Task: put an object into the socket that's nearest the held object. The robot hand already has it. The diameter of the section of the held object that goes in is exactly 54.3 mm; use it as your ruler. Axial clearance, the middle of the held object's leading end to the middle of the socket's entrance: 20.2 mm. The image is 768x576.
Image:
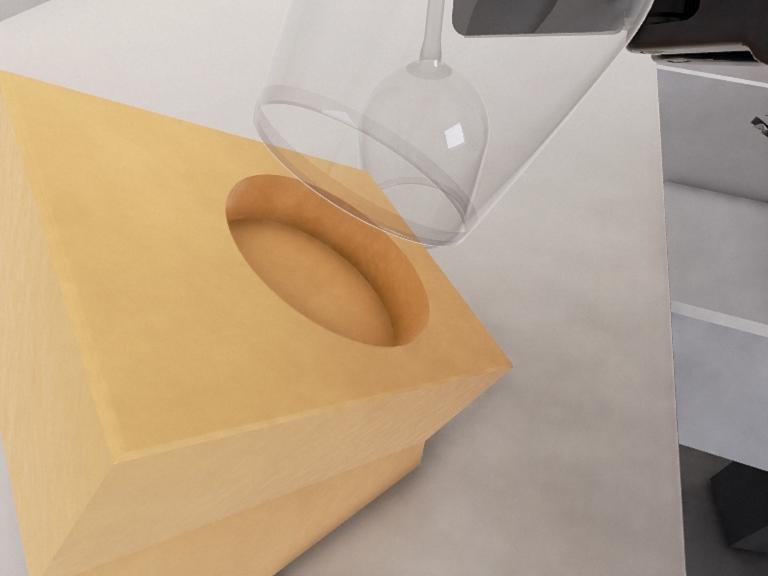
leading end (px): [366, 171]
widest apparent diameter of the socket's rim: 239 px
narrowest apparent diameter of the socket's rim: 117 px
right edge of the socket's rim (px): [428, 320]
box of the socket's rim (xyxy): [225, 174, 429, 346]
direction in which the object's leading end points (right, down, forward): [-0.50, 0.73, 0.47]
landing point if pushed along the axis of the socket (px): [318, 236]
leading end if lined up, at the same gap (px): [386, 188]

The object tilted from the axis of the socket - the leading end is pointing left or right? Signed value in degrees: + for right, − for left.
+5

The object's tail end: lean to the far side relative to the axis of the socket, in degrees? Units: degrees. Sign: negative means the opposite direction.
+1

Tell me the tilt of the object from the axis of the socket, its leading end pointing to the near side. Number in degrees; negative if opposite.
+1

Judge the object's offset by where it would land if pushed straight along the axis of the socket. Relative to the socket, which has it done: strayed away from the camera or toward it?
away

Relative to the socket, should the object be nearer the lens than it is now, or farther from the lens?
Nearer
